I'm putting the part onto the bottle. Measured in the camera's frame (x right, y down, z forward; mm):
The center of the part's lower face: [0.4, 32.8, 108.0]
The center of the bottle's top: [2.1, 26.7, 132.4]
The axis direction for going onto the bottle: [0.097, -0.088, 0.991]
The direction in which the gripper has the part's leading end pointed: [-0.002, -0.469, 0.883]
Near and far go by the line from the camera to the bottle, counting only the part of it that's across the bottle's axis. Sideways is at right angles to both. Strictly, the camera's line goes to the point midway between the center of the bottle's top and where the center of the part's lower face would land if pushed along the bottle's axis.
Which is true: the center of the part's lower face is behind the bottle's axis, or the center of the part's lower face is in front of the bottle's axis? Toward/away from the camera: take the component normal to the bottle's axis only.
behind
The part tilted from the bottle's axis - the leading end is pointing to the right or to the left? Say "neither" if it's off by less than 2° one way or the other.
left
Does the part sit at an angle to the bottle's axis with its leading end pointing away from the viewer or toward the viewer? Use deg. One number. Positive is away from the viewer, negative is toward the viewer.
-21
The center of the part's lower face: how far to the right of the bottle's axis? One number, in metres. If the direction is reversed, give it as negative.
0.0017
